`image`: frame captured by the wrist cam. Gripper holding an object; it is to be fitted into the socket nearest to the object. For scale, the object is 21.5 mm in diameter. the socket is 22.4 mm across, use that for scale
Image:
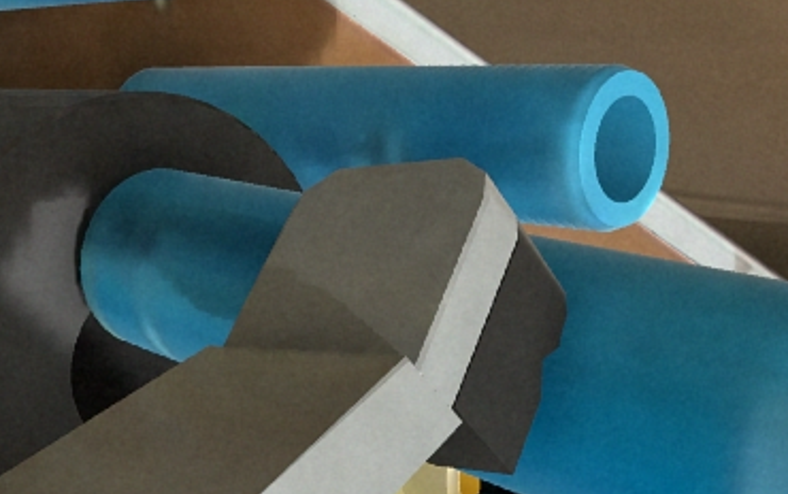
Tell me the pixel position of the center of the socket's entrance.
(146, 363)
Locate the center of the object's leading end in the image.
(154, 257)
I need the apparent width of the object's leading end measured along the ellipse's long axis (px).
177
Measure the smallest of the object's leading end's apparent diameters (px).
143
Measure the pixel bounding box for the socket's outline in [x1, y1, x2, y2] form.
[71, 274, 215, 451]
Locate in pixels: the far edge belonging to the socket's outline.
(212, 377)
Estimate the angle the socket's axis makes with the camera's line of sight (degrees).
38
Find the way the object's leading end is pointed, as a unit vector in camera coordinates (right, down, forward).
[-0.59, -0.17, 0.79]
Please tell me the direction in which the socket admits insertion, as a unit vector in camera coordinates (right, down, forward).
[-0.62, -0.12, 0.77]
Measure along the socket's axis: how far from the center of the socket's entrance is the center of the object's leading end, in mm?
2.8 mm
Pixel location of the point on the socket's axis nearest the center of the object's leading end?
(159, 367)
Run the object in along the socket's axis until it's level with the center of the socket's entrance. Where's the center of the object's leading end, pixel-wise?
(141, 254)
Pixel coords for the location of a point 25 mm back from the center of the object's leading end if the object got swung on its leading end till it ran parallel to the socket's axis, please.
(295, 283)
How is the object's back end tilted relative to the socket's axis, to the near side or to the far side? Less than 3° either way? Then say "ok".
ok
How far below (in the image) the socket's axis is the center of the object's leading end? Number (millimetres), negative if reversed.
-13.0
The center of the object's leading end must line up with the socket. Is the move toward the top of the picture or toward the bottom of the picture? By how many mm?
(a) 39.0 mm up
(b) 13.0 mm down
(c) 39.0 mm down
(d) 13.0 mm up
b
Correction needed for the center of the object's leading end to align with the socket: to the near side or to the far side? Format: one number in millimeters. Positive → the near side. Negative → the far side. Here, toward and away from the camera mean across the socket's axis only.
-4.9
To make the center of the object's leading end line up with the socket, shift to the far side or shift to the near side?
far side
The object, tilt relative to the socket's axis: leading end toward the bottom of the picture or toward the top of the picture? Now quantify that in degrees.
3° up
